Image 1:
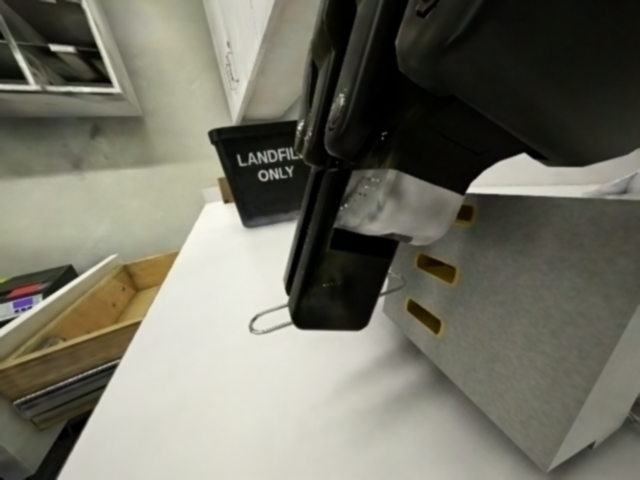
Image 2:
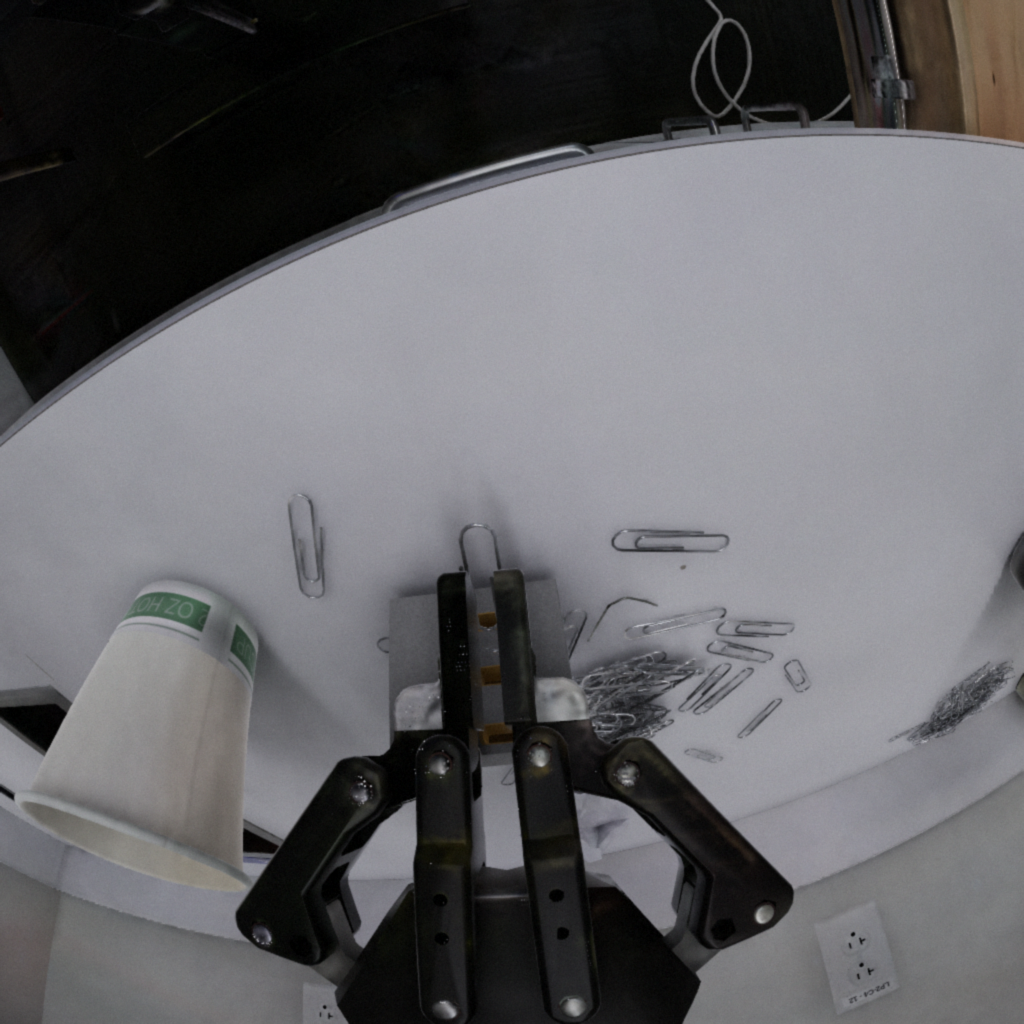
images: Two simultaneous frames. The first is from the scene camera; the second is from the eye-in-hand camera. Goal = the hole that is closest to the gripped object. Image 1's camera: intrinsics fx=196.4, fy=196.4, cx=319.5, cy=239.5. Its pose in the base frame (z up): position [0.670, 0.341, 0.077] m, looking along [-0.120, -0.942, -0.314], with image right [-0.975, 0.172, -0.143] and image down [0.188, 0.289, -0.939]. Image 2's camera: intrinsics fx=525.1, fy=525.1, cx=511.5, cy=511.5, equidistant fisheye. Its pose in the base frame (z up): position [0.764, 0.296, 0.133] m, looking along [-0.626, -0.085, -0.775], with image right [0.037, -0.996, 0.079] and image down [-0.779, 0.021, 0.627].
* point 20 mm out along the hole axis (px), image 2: [494, 651]
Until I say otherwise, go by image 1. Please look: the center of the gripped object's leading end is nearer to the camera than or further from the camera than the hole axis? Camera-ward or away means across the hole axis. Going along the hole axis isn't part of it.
further
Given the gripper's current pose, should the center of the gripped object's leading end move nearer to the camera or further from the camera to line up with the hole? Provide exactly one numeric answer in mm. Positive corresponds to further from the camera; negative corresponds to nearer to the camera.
-1.1
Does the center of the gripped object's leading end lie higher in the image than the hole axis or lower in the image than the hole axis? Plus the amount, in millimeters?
lower, 2.5 mm
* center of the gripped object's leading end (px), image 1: [402, 276]
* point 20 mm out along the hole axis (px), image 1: [385, 269]
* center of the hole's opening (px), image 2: [501, 674]
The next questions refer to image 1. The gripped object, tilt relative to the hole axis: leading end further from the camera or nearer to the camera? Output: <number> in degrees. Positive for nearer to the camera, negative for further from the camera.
8
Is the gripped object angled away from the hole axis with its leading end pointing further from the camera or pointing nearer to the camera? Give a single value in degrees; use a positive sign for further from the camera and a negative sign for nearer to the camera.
-8
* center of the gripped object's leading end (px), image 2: [496, 651]
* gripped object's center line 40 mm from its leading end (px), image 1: [281, 317]
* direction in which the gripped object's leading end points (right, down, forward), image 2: [0.09, 0.78, 0.62]
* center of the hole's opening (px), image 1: [434, 267]
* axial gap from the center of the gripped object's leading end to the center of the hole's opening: 12.9 mm
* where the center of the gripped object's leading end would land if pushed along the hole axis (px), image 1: [432, 274]
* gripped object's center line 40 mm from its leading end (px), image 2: [477, 552]
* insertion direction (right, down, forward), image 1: [0.95, 0.01, 0.32]
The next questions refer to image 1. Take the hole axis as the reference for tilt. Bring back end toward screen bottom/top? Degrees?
Toward screen top, 13°
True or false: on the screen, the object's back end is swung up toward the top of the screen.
False
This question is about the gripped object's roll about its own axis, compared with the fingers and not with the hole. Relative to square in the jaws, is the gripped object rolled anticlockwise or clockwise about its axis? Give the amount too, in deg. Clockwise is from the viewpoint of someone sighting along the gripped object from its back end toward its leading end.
anticlockwise, 1°
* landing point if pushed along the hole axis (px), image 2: [500, 666]
